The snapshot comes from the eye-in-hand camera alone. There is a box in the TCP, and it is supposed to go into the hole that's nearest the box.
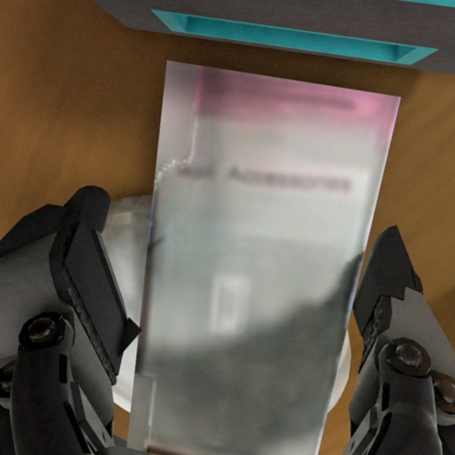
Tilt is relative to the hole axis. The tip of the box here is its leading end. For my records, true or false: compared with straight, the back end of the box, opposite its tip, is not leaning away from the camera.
True
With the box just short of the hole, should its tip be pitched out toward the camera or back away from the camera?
Out toward the camera
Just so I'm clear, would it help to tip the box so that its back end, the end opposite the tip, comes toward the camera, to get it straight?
No
